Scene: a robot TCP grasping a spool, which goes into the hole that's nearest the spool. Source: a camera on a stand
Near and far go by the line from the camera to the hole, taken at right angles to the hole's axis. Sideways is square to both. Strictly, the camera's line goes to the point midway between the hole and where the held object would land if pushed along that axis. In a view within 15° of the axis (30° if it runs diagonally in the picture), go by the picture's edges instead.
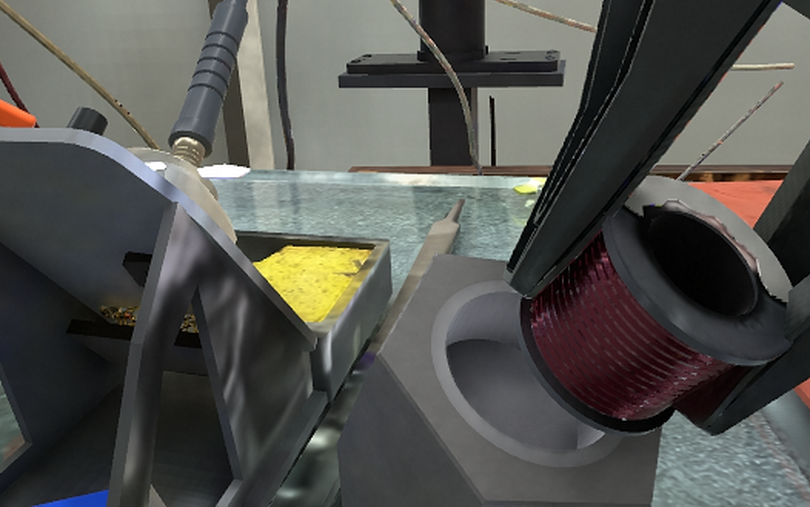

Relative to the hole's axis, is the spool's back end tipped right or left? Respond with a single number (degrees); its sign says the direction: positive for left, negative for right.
-8.2
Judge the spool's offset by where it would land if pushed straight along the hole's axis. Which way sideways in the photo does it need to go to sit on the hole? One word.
left
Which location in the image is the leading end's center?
(596, 346)
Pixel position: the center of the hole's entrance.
(532, 364)
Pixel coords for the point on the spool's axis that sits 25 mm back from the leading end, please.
(698, 264)
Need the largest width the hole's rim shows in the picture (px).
192 px
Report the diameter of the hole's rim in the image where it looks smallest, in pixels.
135 px
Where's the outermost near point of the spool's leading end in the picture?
(555, 401)
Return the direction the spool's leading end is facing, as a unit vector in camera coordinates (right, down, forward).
[-0.35, 0.61, 0.71]
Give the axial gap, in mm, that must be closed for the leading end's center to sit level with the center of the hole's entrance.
9.4 mm
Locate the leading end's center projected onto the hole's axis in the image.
(554, 333)
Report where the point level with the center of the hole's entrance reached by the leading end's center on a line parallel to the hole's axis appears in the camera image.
(571, 376)
